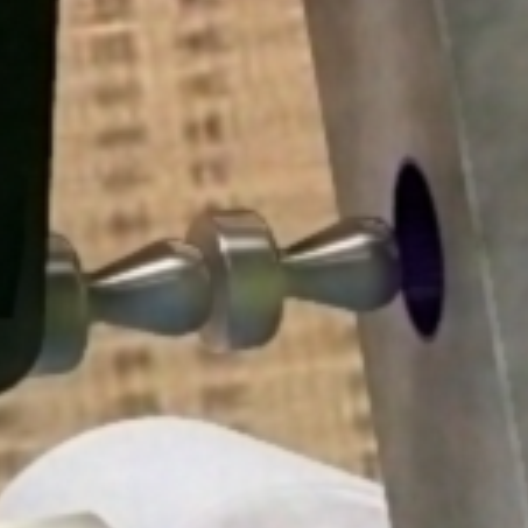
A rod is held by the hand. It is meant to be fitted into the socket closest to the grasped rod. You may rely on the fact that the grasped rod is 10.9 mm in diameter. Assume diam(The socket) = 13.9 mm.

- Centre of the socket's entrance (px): [417, 249]
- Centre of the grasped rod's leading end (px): [391, 260]
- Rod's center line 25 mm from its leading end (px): [89, 297]
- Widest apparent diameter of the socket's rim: 174 px
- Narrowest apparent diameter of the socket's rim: 45 px
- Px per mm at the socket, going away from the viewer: 3.3
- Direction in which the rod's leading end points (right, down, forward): [0.90, -0.10, 0.41]
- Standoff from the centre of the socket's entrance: 2.3 mm
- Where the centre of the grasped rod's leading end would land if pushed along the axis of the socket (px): [419, 256]
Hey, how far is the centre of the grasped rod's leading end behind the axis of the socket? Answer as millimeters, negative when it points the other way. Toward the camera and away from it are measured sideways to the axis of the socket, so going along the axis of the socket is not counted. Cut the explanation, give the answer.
-0.3
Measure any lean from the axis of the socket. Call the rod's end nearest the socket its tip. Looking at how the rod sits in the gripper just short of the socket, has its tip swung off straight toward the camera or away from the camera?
Its tip has swung 6° away from the camera.
